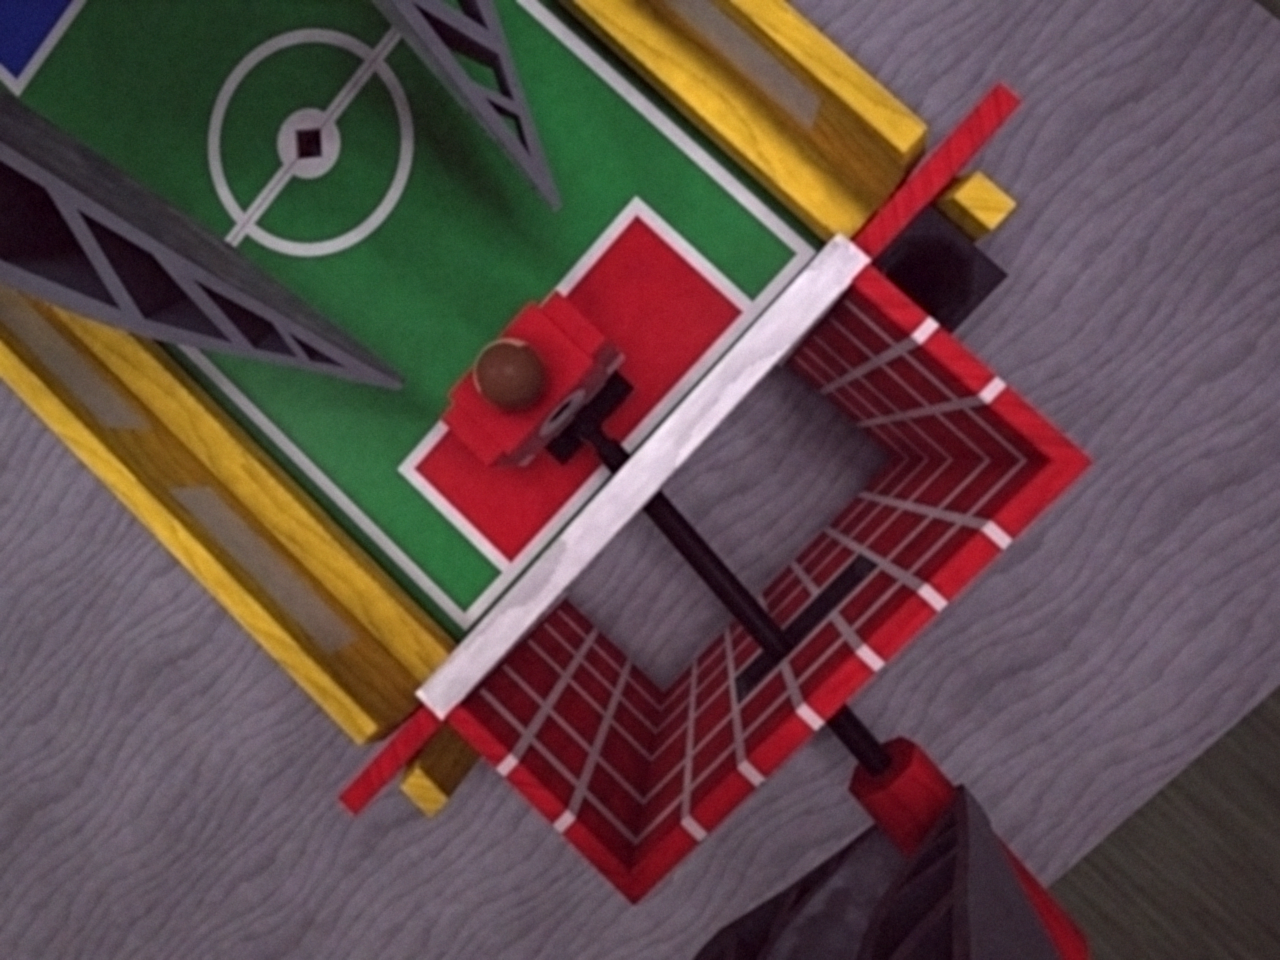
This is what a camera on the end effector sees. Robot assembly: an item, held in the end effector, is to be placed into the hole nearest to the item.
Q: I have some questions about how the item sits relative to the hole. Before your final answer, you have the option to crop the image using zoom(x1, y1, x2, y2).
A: zoom(520, 370, 640, 490)
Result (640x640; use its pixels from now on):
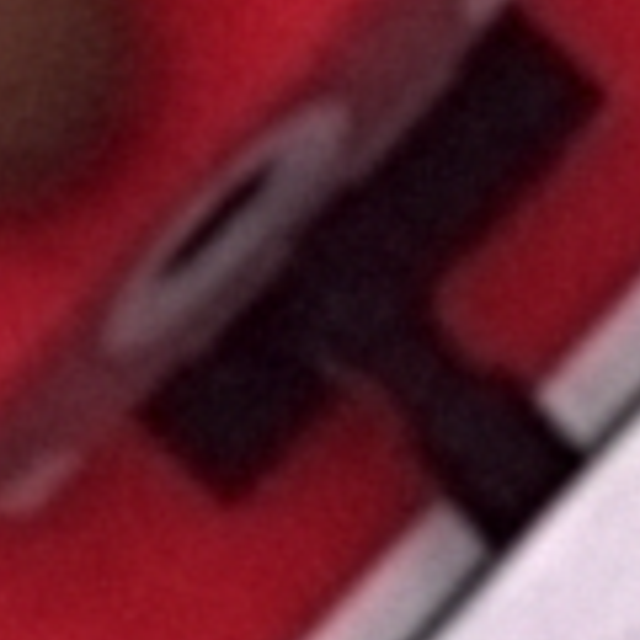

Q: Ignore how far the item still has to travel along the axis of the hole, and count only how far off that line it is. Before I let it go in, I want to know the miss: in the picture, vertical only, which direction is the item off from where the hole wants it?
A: Up

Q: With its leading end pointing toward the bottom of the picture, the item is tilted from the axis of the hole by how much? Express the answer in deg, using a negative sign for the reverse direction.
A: -5.9

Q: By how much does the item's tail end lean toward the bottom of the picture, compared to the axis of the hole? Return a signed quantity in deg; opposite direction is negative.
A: 5.9

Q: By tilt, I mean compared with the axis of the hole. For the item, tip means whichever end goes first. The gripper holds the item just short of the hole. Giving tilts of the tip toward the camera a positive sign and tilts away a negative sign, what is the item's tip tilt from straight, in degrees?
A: -4.7°
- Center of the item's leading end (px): (312, 244)
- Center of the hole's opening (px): (225, 228)
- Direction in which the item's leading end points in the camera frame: [-0.65, -0.75, 0.13]
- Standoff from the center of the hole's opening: 2.2 mm
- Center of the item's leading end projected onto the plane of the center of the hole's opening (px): (268, 202)
